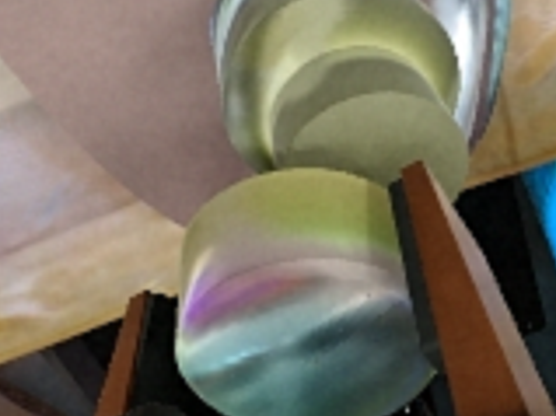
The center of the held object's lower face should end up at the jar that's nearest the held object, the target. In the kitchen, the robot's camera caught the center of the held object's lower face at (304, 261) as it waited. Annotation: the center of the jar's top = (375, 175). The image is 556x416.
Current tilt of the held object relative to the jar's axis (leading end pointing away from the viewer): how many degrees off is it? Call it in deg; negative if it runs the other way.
-6
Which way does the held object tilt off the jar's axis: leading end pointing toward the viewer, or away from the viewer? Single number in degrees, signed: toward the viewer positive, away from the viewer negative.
6
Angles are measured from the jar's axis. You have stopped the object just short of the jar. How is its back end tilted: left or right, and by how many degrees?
Left, 6°
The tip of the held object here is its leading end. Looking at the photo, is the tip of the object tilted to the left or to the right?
To the right.
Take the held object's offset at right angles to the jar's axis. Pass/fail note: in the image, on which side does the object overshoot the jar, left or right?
Left
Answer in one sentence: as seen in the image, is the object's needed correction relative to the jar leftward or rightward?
Its needed correction is rightward.
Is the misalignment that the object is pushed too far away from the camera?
Yes
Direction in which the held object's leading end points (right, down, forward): [-0.08, -0.56, 0.82]
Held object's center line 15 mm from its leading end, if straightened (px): (316, 317)
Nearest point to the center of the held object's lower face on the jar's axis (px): (384, 199)
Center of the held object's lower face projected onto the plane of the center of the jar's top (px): (298, 235)
